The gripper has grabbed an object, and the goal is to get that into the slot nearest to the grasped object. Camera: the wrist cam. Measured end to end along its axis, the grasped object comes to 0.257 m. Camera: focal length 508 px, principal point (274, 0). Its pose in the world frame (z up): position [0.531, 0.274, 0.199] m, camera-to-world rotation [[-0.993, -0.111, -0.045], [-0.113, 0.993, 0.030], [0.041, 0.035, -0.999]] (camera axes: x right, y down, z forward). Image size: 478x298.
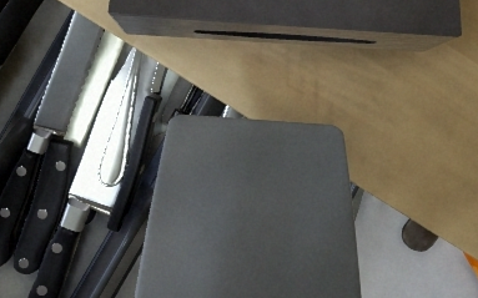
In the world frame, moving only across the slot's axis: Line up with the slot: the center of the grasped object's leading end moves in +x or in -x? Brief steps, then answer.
Move right ≈ 8.4 mm, along [-1.00, -0.07, 0.04]
Move away from the camera ≈ 1.8 mm, along [-0.06, 0.30, -0.95]
x: 8.4 × -1.0 + 1.8 × -0.06 = -8.5 mm
=> -x
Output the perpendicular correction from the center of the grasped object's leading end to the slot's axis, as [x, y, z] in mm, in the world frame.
[-8.5, -0.1, -1.4]
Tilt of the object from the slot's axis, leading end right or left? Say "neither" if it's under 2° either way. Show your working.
Leading end at (257, 119)
30 mm back along its center line: (253, 220)
If it were straight, that would be at (252, 223)
The difference has a component of 2.3 px right
At about 3.51 px/mm, that's 2.3 / 3.51 = 0.7 mm
Its tail end leans asin(0.7 / 30) = 1° that way, so its leading end points left
=> neither
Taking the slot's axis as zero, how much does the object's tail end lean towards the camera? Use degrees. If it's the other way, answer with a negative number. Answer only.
+23
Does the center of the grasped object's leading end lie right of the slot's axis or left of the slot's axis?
Left
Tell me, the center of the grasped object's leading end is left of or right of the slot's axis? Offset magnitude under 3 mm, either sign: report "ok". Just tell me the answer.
Left
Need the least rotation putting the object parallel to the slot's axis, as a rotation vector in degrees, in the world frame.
[-23, -1, 0]
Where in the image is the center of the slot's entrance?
(286, 37)
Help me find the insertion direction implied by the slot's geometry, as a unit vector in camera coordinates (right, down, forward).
[0.04, -0.96, 0.27]
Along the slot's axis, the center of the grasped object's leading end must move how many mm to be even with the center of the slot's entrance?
26.8 mm
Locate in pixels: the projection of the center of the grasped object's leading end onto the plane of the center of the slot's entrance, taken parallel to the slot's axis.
(261, 34)
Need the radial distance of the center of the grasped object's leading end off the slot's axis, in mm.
8.6
